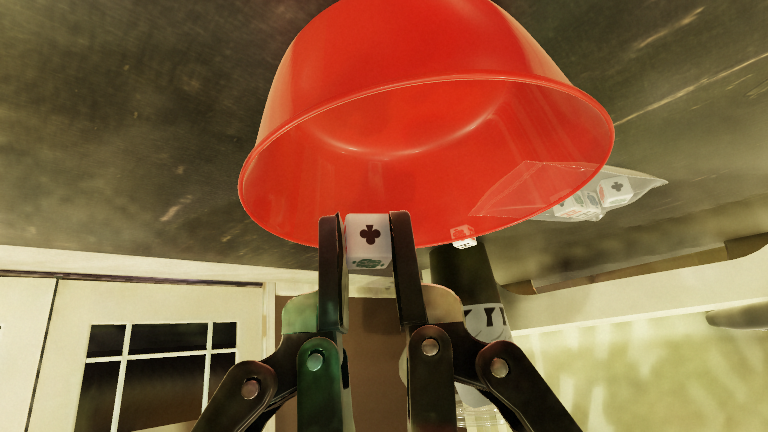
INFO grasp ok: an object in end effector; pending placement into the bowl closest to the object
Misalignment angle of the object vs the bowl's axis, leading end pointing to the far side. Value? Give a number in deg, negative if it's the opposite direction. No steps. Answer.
2

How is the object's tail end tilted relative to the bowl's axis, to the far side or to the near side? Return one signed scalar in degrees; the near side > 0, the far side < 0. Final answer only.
2

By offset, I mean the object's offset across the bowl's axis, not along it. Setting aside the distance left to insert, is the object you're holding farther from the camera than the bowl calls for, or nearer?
Farther

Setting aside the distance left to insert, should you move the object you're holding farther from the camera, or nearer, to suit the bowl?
Nearer

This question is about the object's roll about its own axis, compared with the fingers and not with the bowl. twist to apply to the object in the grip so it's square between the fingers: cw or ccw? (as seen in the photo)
ccw

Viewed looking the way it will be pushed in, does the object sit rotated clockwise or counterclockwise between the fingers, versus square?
clockwise

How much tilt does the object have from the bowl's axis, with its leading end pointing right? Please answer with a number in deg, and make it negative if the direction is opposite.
2

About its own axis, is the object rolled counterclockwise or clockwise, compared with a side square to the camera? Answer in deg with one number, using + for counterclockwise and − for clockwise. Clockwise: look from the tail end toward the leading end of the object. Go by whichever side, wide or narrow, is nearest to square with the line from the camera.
-9
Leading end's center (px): [365, 221]
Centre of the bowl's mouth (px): [421, 199]
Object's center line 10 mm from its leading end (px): [367, 247]
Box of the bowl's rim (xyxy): [242, 78, 608, 249]
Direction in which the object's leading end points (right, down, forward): [-0.08, -0.92, 0.38]
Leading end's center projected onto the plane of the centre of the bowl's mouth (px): [365, 215]
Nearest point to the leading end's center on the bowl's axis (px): [422, 205]
